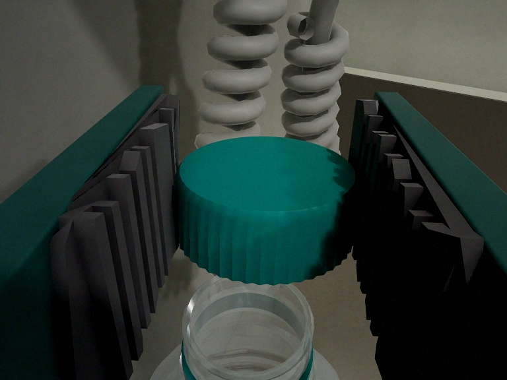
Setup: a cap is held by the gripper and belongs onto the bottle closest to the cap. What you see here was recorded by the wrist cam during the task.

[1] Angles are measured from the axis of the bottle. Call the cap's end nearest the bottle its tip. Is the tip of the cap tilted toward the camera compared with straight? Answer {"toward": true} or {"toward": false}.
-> {"toward": true}
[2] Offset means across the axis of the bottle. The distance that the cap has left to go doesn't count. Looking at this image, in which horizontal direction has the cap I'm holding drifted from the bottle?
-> To the right.
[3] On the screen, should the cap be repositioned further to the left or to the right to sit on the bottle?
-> It should be repositioned further to the left.
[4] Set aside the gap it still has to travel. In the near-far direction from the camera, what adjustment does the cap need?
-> Move it nearer the camera.
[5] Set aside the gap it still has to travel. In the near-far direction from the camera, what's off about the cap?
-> It's too far from the camera.
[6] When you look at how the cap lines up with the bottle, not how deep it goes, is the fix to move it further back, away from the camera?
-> No
